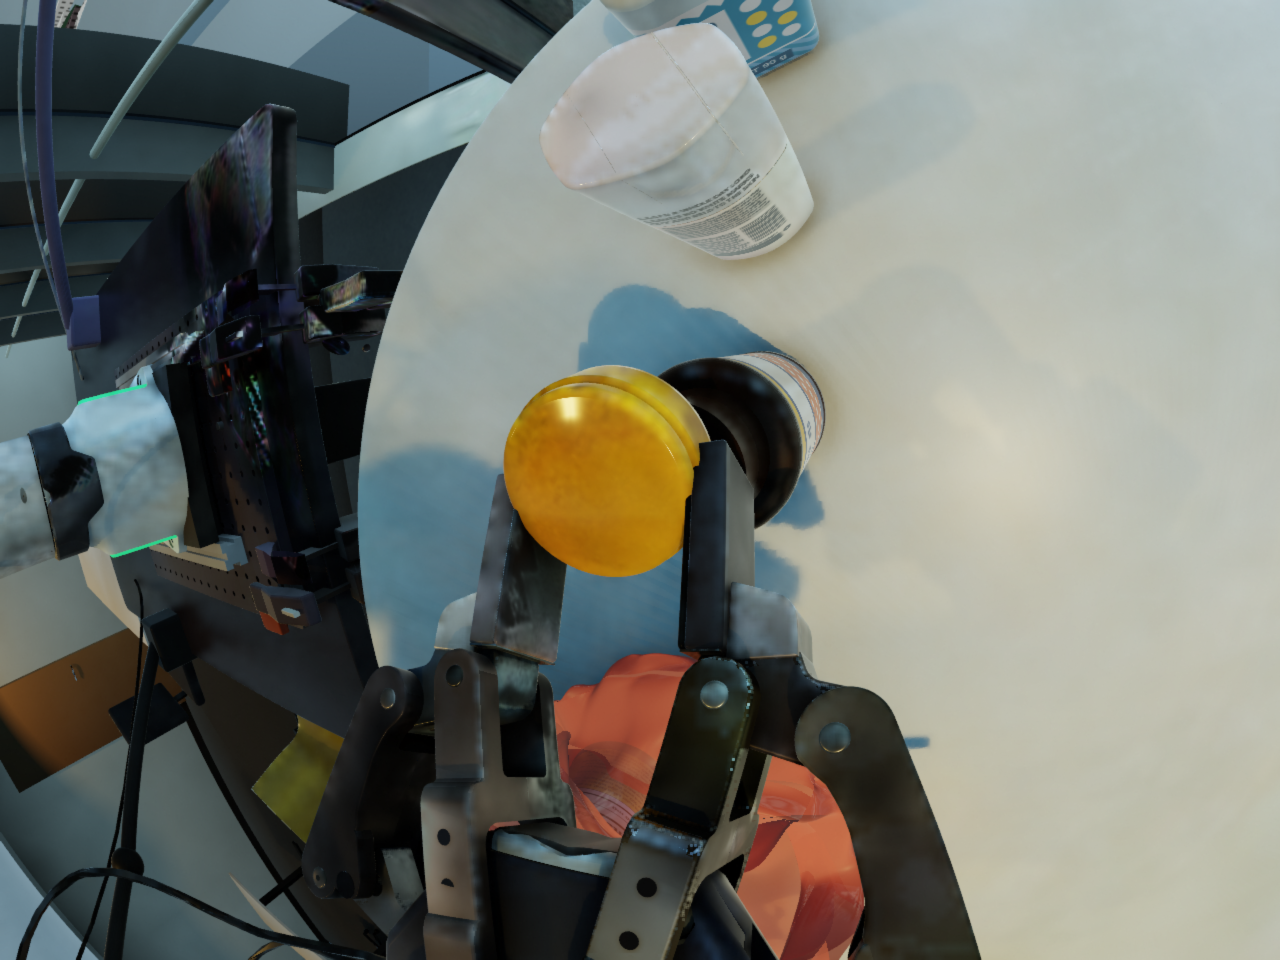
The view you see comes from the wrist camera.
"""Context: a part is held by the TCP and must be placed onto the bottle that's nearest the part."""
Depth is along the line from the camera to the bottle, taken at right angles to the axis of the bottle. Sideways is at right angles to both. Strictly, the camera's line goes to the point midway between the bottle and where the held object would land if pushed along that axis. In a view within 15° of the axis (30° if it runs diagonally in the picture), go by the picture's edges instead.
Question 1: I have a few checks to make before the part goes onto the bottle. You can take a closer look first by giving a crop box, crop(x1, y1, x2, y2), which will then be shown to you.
crop(480, 260, 830, 610)
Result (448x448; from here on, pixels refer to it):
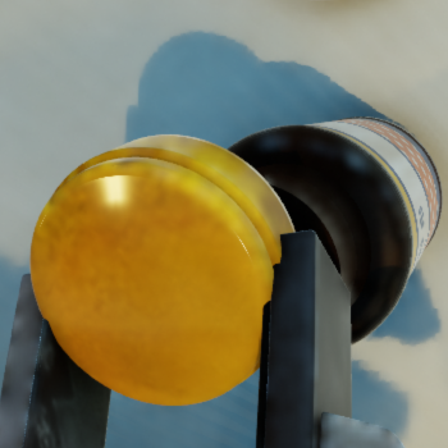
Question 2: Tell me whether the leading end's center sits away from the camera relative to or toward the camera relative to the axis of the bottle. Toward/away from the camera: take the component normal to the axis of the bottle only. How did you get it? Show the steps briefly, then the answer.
Leading end at [179, 255], bottle at [249, 274]
Gap along the axis ≈ 8.2 mm
Pushed straight on, it lands at [199, 246]
Its miss has a component of 29.0 px away from the camera
Scale that way ≈ 5.37 px/mm
Offset = 29.0 / 5.37 = 5.4 mm
Answer: away
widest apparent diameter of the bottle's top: 187 px
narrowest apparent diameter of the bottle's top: 171 px
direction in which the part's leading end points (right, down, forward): [0.35, -0.40, 0.85]
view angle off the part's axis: 32 degrees
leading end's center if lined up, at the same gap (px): [231, 286]
